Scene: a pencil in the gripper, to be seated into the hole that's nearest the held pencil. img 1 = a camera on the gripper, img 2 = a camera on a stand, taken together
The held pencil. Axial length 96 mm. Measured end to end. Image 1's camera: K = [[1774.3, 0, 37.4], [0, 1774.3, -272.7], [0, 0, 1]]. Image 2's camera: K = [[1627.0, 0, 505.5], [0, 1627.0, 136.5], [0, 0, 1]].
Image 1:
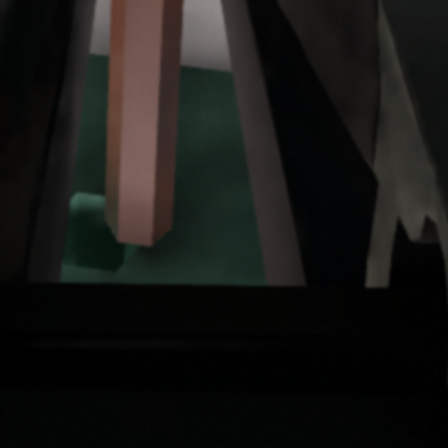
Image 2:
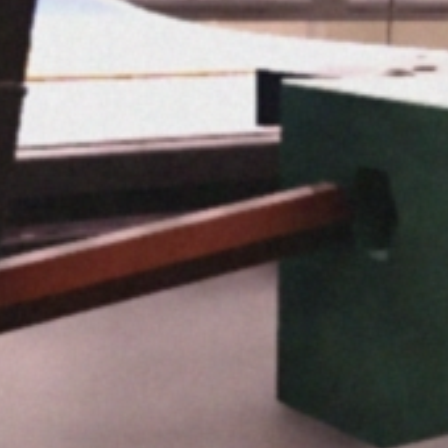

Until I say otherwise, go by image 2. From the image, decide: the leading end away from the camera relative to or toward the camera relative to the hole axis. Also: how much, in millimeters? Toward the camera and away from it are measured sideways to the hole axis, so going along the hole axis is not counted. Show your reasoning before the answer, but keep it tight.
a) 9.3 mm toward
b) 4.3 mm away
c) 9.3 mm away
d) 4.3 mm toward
Image 2: leading end at x=339, y=210, hole at x=371, y=212
Image 1: leading end at x=137, y=225, hole at x=96, y=231
Let g be the gap along the axis, d the offset away from image 2's camera, and s the offset downward in image 2
s ≈ -0.5 mm
In image 2 it looks 3.5 mm out along the axis: 0.85 g + 0.53 d = 3.5
In image 1 it looks 4.3 mm across the axis (right is positive): 1.0 d - 0.06 s = 4.3
Solving: g = 1.5 mm, d = 4.3 mm
Answer: b
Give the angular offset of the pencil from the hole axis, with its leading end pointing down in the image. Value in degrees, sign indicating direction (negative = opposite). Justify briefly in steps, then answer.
Leading end at x=339, y=210
30 mm back along its center line: x=78, y=276
If it were straight, that would be at x=72, y=232
The difference has a component of 44.9 px down in the image
At about 10.34 px/mm, that's 44.9 / 10.34 = 4.3 mm
Its back end leans asin(4.3 / 30) = 8° that way, so its leading end points up in the image
Answer: -8
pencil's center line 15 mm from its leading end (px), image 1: x=143, y=110
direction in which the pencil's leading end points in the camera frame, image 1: [-0.01, 0.89, 0.45]
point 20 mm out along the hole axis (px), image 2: x=200, y=226
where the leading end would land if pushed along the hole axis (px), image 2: x=350, y=210
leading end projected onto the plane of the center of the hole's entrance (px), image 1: x=137, y=234
